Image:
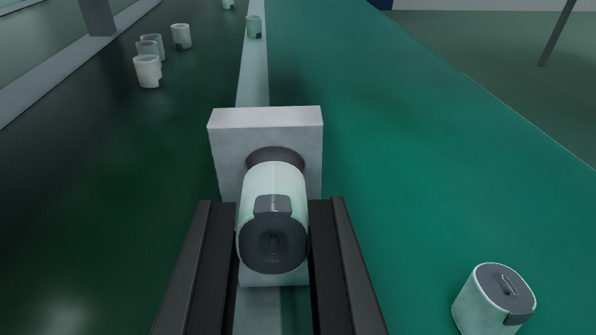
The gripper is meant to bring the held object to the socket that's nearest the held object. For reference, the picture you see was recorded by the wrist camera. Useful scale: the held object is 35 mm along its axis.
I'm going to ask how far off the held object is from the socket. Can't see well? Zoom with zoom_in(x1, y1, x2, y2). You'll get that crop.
zoom_in(220, 100, 390, 270)
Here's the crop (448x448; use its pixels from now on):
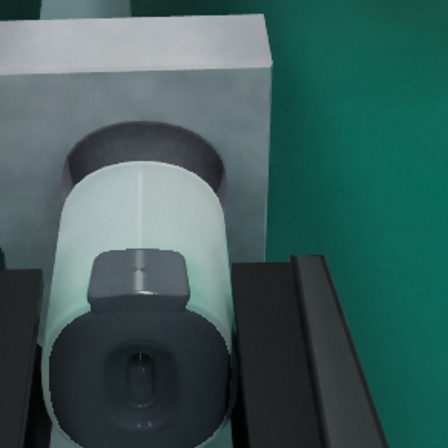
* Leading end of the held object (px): (143, 240)
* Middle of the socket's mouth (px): (144, 196)
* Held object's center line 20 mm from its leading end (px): (141, 314)
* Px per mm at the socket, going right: 5.9
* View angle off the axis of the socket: 38.2°
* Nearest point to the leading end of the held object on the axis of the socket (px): (143, 221)
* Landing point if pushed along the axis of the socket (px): (144, 214)
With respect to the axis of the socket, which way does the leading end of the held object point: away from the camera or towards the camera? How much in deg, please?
8.4° away
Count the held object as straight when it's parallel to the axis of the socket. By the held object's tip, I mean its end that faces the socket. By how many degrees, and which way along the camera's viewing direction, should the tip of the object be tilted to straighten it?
8.4° toward the camera
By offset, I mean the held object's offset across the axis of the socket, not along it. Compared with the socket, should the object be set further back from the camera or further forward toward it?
Further forward
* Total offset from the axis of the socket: 3.9 mm
